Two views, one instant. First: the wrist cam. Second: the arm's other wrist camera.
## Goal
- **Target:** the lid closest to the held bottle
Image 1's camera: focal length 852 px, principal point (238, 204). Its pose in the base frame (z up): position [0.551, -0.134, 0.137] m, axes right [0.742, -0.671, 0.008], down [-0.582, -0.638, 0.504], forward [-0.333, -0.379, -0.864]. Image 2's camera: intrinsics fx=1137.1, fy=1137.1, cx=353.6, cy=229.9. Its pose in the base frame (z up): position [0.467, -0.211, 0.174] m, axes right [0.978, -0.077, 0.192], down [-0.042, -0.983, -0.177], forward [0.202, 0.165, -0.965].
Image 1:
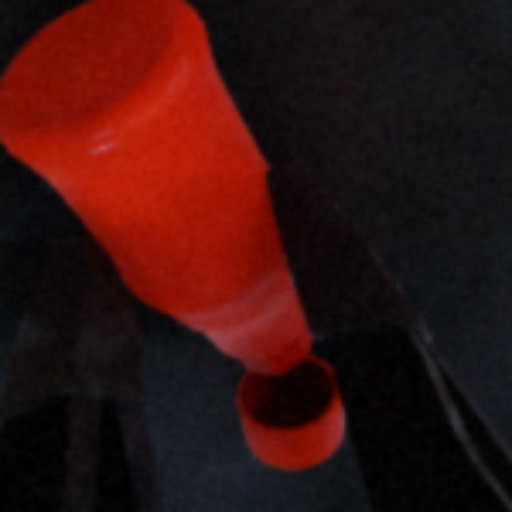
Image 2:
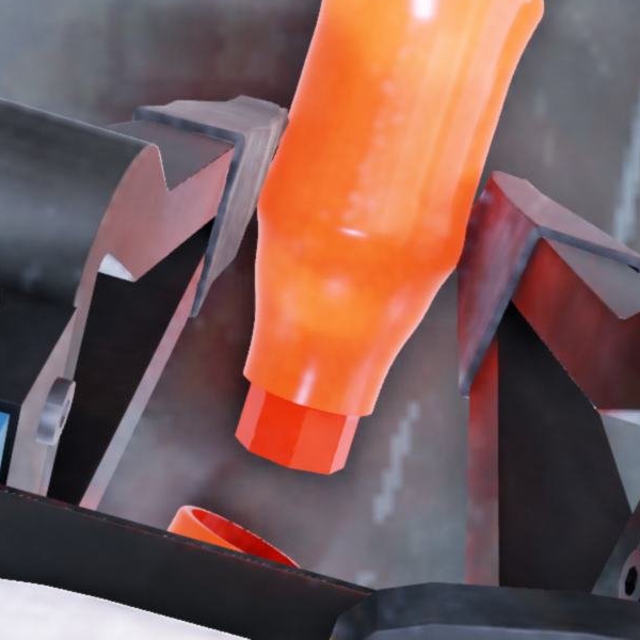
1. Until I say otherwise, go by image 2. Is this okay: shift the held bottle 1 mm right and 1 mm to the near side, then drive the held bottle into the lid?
Not yet. Tilt the held bottle's tail end 12 deg right and 12 deg to the far side, pivoting on its leading end. Then make that move, and slide it straight in.
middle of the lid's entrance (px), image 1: (287, 390)
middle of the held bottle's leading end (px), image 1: (275, 338)
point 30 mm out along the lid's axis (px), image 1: (267, 277)
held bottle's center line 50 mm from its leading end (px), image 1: (159, 165)
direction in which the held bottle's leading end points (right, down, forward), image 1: [0.37, 0.61, 0.70]
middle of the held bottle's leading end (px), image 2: (289, 452)
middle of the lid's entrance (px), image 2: (245, 541)
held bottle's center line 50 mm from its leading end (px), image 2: (395, 110)
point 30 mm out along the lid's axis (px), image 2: (353, 350)
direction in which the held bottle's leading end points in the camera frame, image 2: [-0.30, 0.95, 0.07]
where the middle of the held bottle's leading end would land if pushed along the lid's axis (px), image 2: (241, 536)
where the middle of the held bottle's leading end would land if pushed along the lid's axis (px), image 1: (284, 385)
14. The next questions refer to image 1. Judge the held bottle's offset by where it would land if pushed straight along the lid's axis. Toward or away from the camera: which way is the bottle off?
Away from the camera
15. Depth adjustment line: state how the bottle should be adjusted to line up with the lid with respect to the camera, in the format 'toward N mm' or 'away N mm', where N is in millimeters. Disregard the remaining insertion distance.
toward 1 mm
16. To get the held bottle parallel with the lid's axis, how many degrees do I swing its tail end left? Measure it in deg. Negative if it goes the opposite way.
-14
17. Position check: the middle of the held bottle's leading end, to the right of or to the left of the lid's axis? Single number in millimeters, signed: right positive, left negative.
-1
